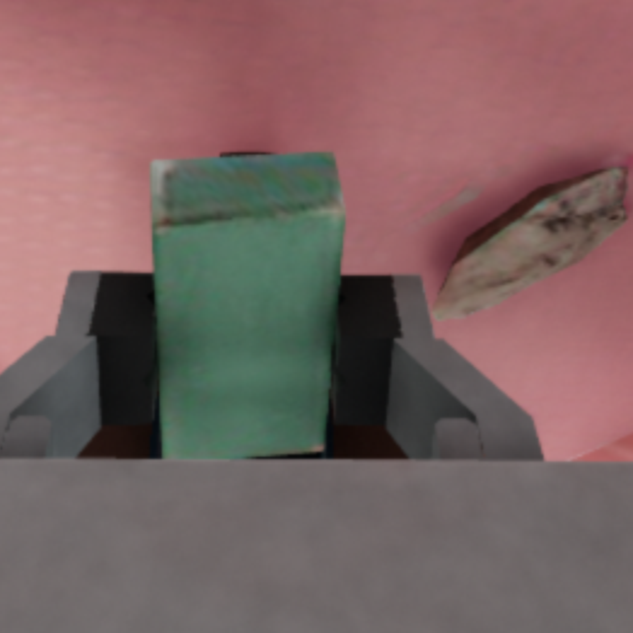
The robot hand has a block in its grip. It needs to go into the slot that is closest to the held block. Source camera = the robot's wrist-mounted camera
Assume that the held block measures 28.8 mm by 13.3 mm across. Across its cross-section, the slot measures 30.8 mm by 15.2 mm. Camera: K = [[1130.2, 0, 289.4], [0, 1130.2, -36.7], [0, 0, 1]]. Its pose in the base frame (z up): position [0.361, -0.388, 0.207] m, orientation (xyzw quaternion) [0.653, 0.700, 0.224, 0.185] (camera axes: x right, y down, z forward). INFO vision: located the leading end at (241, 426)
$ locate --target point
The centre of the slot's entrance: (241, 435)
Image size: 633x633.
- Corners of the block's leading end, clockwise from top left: (161, 399), (315, 388), (324, 453), (162, 466)
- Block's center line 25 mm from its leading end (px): (243, 339)
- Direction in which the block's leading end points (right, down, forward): [-0.04, 0.82, 0.57]
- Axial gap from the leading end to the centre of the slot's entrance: 3.0 mm
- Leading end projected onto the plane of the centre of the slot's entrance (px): (241, 435)
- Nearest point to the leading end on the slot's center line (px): (241, 425)

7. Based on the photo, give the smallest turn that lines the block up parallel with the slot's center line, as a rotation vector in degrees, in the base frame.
[0, -1, 1]

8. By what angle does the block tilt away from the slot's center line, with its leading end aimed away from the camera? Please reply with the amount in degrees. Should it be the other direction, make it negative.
1

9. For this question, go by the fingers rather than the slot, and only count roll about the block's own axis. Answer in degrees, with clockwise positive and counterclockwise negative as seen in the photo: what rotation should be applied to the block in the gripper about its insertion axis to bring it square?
+5°

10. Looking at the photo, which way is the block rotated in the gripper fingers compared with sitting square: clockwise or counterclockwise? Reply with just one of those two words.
counterclockwise

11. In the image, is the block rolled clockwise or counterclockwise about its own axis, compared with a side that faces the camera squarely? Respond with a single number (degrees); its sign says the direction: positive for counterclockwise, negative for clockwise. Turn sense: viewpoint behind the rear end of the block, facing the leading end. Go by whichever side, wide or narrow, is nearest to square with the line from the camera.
5

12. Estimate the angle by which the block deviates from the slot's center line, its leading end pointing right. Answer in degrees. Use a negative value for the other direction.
-1

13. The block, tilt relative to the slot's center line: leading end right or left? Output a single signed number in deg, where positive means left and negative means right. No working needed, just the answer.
1

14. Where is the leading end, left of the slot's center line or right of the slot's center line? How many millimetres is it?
0.1 mm left

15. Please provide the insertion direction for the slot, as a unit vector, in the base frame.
[1.00, 0.06, 0.00]

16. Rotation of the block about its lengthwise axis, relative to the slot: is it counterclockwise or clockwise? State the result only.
Counterclockwise

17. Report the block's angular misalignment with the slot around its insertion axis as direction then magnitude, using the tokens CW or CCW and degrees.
CCW 6

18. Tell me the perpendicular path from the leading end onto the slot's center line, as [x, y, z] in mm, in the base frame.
[0.0, 0.1, -0.1]
